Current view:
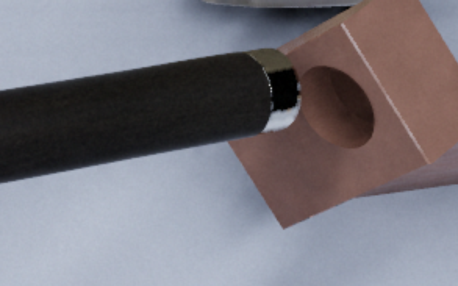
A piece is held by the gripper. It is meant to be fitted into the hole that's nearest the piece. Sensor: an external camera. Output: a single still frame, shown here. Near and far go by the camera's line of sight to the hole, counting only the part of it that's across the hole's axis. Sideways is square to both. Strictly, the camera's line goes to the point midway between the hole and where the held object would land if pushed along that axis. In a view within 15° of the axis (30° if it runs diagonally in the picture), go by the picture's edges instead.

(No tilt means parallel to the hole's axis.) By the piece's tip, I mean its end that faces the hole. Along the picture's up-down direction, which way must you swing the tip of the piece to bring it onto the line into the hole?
Upward
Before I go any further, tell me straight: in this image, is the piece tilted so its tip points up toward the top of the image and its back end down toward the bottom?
No
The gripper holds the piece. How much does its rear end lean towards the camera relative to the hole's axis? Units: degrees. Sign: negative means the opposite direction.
-1
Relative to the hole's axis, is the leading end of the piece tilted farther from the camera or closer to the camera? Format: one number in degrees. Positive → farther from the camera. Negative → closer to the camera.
-1
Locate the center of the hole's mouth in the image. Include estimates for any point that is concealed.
(335, 107)
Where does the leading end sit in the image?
(278, 87)
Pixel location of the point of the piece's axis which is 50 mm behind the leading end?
(90, 120)
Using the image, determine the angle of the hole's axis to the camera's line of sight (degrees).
47°
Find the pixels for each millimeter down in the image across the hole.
4.4
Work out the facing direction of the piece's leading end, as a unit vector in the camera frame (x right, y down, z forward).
[0.79, -0.18, 0.59]
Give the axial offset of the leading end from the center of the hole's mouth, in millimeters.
13.3 mm
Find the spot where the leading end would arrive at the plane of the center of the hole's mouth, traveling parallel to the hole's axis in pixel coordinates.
(313, 62)
